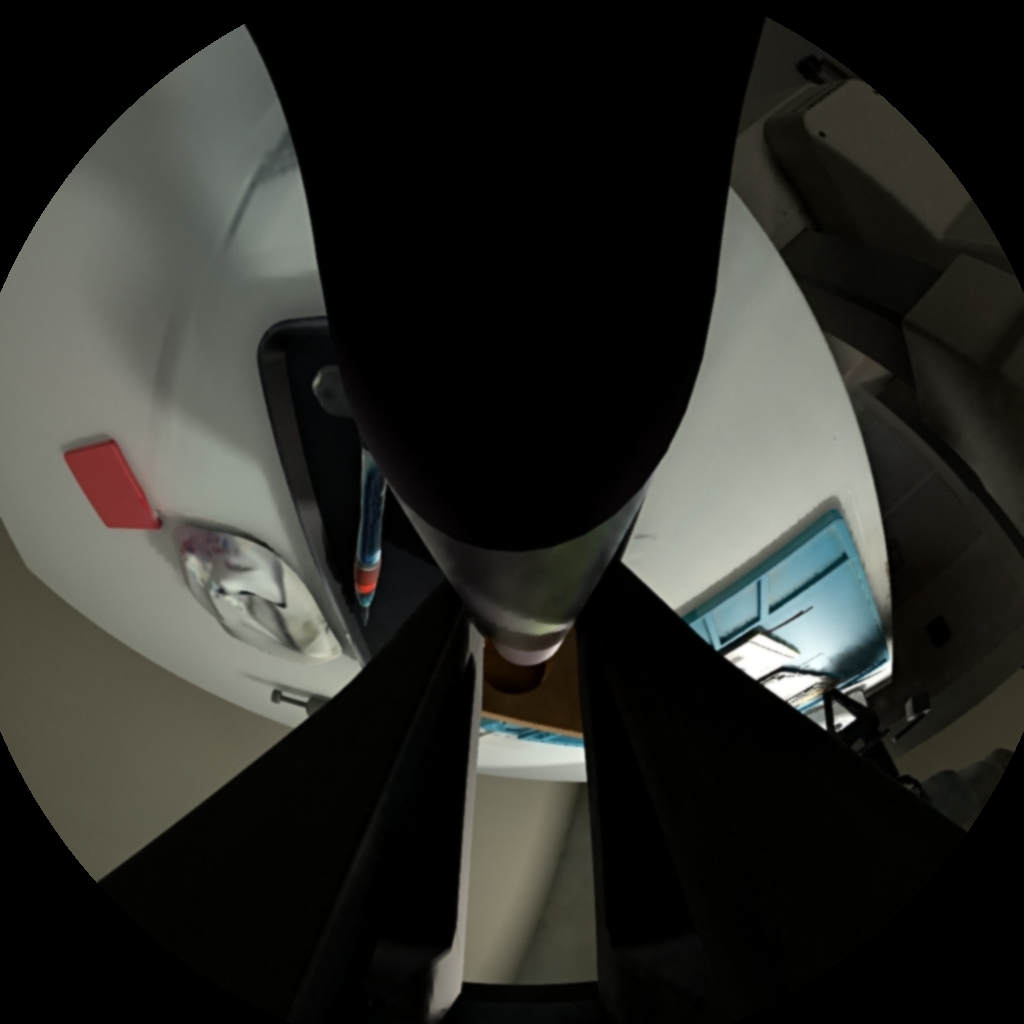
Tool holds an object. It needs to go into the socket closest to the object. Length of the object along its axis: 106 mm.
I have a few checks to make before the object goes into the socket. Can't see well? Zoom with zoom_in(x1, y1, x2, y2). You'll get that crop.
zoom_in(400, 410, 750, 760)
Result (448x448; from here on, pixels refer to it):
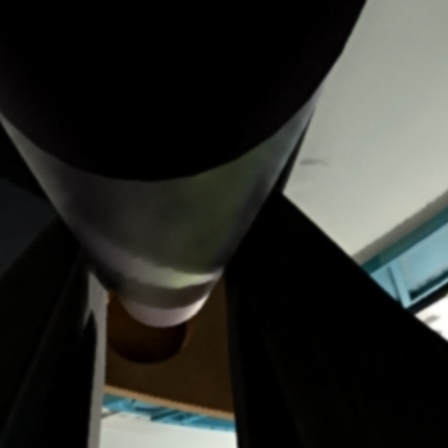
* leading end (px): (162, 279)
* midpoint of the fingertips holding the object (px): (164, 213)
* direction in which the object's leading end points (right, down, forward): [0.04, 0.46, 0.89]

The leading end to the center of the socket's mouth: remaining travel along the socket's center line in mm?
Unclear when looking along the axis: probably 11 to 22 mm. A side view would settle it.
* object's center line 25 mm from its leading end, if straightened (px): (184, 227)
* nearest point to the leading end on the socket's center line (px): (154, 296)
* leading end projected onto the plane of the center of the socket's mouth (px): (153, 300)

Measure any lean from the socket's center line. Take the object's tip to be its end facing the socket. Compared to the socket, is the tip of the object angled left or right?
Right.

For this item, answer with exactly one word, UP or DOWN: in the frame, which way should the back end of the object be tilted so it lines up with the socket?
UP

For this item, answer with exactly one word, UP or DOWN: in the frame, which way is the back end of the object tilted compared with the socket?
DOWN

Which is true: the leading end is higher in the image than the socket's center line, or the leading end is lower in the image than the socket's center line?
higher
